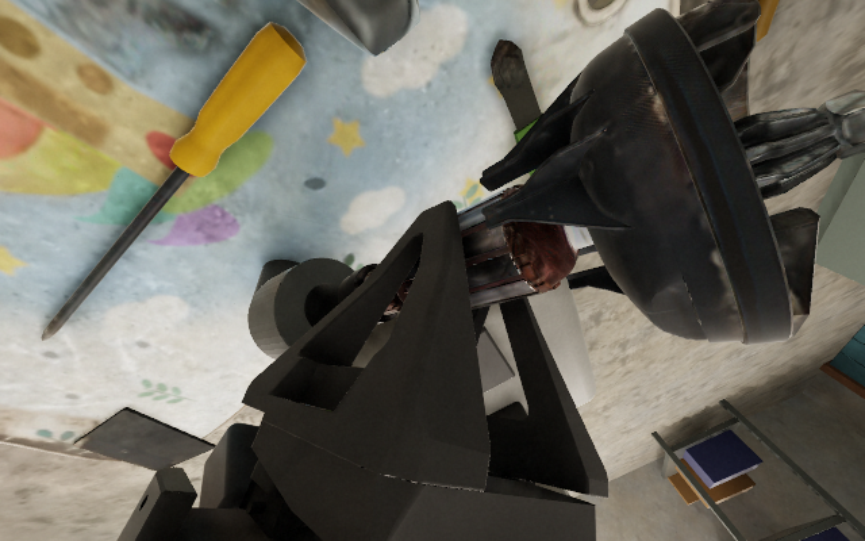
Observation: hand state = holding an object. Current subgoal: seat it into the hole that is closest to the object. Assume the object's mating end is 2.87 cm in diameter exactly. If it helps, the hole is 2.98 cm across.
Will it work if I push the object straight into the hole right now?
Not yet. Tilt the object's tail end 3 degrees toward the bottom of the picture, pivoting on its leading end. Then guide it straight in.
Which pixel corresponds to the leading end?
(359, 299)
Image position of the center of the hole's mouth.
(329, 307)
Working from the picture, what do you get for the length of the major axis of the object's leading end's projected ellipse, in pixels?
51
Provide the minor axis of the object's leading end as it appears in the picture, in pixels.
43
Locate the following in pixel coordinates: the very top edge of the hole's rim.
(323, 283)
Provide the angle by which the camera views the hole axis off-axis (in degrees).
29
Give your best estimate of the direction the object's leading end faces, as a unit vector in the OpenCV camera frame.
[-0.73, 0.27, 0.63]
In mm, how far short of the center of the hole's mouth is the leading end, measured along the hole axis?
31.6 mm
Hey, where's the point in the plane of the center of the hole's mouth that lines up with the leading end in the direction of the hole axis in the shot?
(328, 307)
